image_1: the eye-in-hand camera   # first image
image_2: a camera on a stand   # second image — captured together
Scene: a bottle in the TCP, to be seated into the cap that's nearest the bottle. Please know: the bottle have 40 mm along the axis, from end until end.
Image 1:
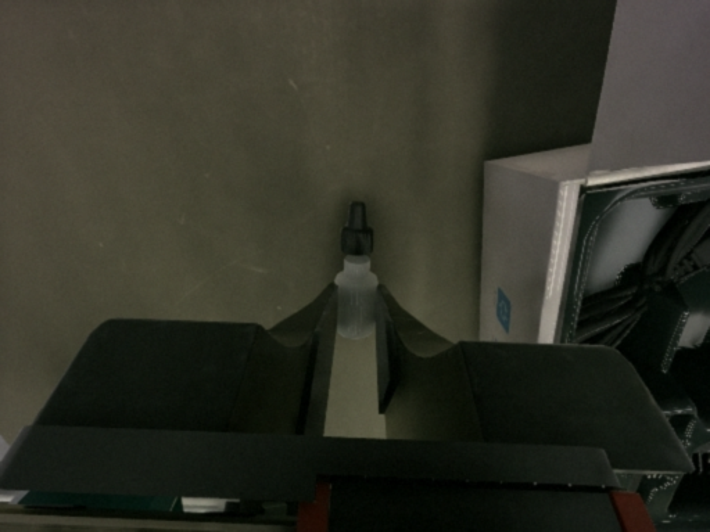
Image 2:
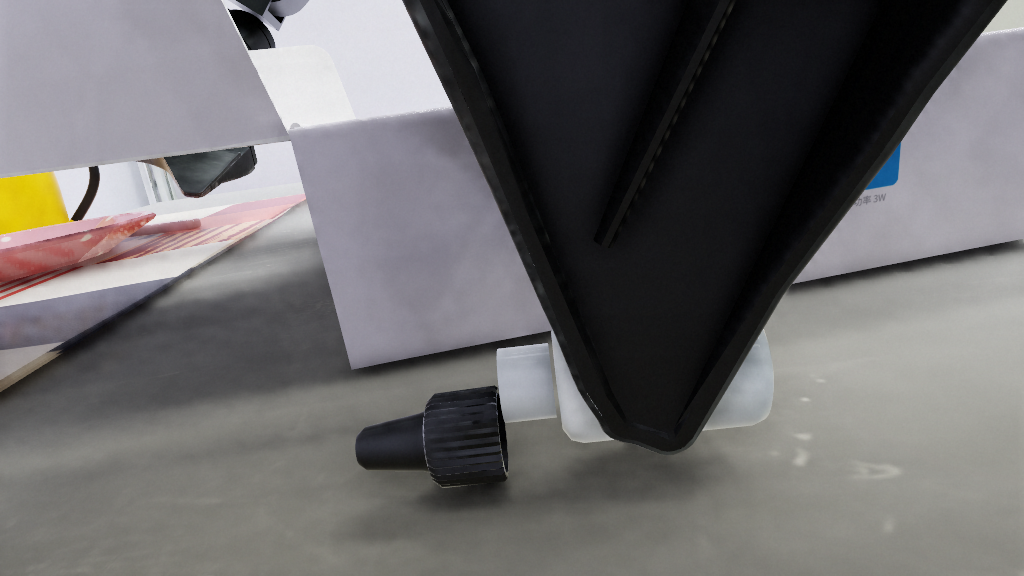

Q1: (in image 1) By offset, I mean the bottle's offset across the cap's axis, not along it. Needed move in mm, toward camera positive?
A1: -8 mm

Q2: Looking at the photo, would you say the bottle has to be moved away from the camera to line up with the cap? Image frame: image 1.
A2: Yes

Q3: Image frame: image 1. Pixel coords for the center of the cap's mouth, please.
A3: (356, 250)

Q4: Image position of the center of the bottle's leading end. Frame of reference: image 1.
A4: (357, 258)

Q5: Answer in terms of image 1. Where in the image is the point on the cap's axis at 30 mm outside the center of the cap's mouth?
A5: (355, 302)

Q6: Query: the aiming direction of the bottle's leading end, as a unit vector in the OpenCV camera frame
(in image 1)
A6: [0.03, -0.90, -0.44]

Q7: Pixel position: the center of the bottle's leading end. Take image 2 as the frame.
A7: (501, 385)

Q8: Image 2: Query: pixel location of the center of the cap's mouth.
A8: (502, 431)

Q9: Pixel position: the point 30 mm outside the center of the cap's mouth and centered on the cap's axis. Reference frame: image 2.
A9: (685, 409)

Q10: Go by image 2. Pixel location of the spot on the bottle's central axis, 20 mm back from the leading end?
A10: (626, 371)

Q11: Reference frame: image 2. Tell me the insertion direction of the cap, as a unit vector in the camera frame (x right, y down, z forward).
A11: [-0.99, 0.13, 0.04]

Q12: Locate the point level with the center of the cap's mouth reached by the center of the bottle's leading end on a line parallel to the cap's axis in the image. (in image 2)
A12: (495, 386)

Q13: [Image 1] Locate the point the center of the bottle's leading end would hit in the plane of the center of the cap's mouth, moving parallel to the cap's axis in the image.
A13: (357, 256)
